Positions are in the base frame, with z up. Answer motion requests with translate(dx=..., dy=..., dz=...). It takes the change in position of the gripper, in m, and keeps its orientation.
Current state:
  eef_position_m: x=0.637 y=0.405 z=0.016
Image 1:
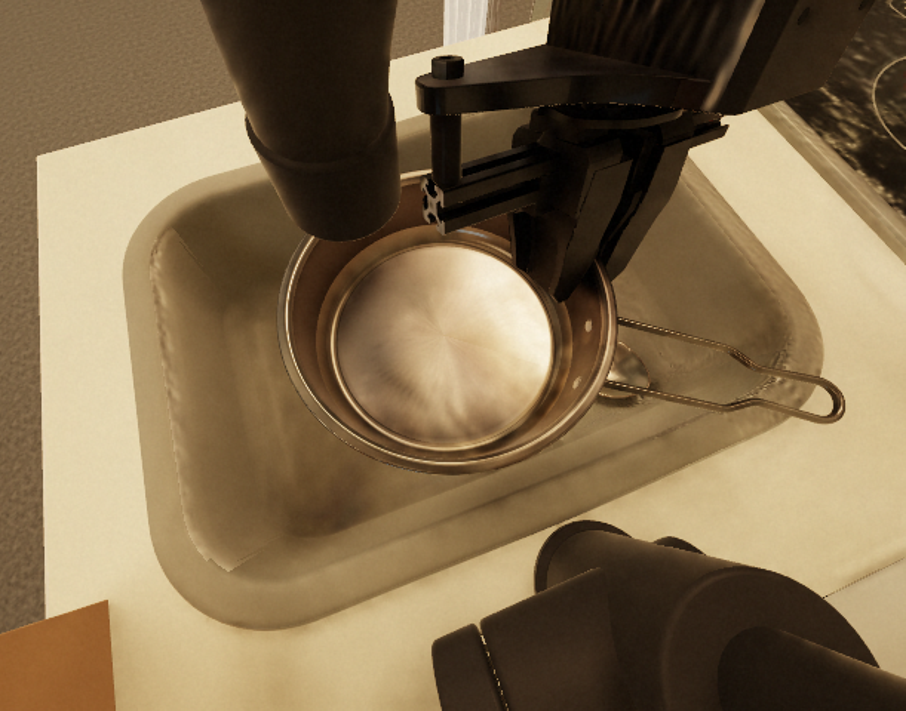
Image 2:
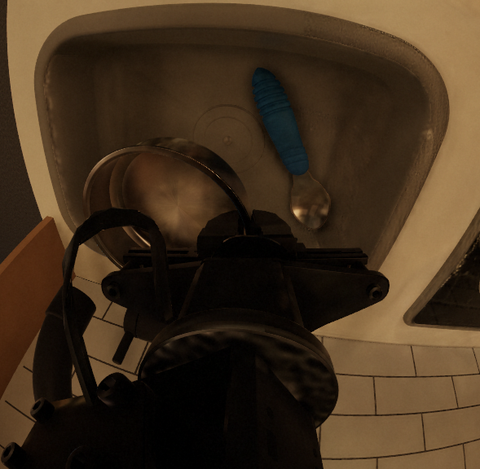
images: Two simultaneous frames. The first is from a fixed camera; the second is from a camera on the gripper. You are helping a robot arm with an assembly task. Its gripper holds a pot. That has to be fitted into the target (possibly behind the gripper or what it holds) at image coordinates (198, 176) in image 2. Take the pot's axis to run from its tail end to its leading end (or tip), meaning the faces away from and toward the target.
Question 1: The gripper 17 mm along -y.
translate(dx=0.000, dy=-0.017, dz=0.000)

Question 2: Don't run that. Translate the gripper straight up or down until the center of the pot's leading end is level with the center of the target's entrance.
translate(dx=0.000, dy=0.000, dz=-0.001)
